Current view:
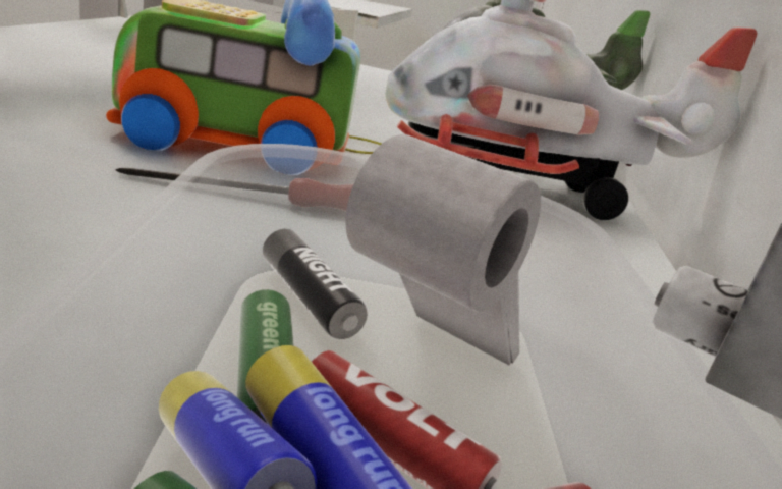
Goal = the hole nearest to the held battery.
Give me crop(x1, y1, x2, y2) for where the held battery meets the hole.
crop(432, 90, 782, 440)
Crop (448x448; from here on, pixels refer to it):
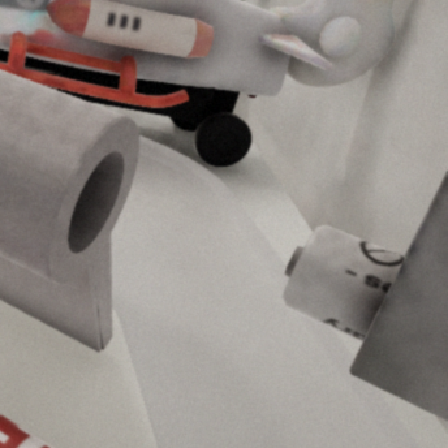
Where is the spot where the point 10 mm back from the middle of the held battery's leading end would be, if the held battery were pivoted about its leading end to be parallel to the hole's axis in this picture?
(358, 288)
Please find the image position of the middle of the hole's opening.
(96, 202)
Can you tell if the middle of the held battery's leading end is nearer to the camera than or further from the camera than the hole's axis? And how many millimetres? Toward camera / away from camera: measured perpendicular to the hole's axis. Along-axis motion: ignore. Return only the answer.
nearer, 5 mm
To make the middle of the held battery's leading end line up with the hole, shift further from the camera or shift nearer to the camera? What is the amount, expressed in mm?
further, 5 mm
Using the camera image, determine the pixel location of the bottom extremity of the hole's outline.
(74, 253)
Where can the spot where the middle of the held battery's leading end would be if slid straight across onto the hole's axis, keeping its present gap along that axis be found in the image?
(283, 284)
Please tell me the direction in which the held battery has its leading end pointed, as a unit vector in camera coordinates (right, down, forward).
[-0.79, -0.39, 0.47]
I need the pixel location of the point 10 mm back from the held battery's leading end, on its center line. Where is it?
(358, 289)
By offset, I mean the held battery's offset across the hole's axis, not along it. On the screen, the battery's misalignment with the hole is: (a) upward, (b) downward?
(a) upward
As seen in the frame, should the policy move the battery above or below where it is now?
Below
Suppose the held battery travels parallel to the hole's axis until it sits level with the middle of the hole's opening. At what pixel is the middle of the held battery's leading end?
(98, 179)
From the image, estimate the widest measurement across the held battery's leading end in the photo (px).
83 px
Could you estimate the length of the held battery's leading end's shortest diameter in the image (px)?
8 px
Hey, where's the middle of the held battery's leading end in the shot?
(291, 260)
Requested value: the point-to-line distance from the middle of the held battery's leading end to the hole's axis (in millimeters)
6 mm
